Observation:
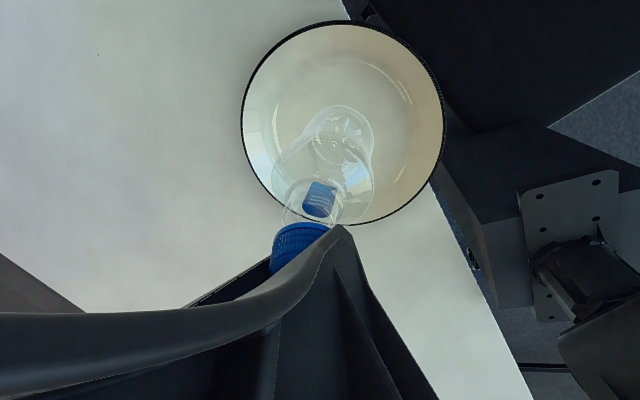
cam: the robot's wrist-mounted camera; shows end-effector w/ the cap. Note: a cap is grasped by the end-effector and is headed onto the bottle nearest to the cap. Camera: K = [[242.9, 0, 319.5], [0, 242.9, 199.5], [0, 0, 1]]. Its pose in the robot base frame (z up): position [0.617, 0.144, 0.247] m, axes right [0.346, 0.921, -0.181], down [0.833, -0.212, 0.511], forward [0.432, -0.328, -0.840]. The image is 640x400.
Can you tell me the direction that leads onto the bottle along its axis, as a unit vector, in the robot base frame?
[0.00, 0.00, -1.00]

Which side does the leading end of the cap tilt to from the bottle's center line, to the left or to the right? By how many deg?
Left, 12°

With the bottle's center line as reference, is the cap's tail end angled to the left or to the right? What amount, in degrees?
Right, 12°

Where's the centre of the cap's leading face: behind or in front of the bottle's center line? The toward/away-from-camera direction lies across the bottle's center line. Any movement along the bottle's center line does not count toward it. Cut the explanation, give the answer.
Behind

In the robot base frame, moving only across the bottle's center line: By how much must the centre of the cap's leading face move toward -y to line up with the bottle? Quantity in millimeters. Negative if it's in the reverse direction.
-1

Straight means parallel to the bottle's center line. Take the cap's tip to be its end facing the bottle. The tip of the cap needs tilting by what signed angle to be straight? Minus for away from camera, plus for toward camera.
-8°

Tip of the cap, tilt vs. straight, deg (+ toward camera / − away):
8°

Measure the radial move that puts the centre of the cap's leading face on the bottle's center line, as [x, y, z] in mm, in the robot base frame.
[-7.0, 0.7, 0.0]

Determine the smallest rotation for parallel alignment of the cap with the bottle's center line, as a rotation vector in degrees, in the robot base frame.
[5, -14, 0]
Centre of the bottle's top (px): [306, 223]
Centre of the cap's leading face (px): [307, 244]
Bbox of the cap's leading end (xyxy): [273, 221, 341, 262]
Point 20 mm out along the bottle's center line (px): [295, 251]
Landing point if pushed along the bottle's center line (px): [310, 234]
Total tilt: 15°
